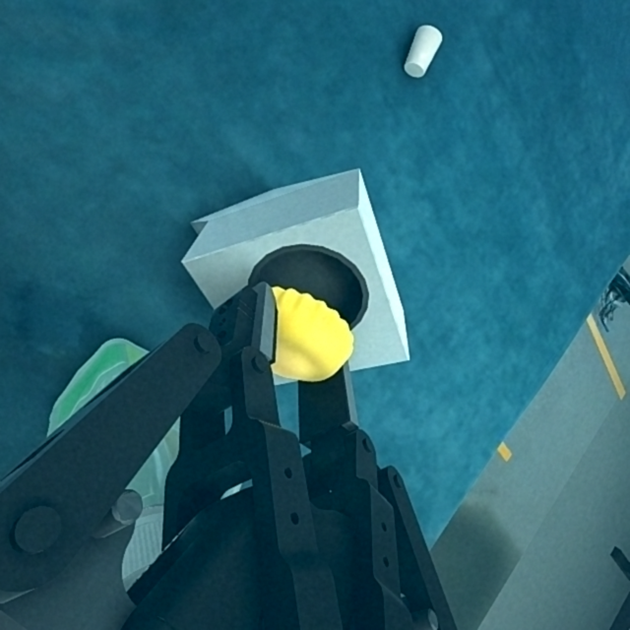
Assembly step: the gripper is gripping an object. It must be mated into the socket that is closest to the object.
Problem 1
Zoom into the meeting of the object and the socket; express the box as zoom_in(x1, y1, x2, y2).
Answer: zoom_in(190, 220, 380, 410)
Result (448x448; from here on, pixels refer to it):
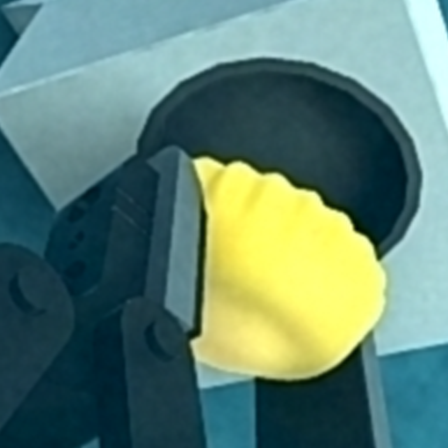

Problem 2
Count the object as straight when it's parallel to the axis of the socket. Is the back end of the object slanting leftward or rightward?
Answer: It slants leftward.

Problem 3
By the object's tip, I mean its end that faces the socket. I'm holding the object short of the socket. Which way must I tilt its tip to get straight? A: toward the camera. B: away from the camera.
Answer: B

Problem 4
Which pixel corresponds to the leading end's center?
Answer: (261, 236)

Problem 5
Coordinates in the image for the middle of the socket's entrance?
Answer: (277, 184)

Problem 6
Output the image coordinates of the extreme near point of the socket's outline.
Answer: (297, 73)

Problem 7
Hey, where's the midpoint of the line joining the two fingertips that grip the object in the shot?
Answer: (234, 287)

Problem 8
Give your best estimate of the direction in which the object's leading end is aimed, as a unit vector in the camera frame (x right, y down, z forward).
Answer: [0.35, -0.80, 0.49]

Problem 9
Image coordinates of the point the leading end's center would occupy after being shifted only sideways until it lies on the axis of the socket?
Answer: (267, 236)

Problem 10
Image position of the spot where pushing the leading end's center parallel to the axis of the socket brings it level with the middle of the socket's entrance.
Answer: (271, 183)
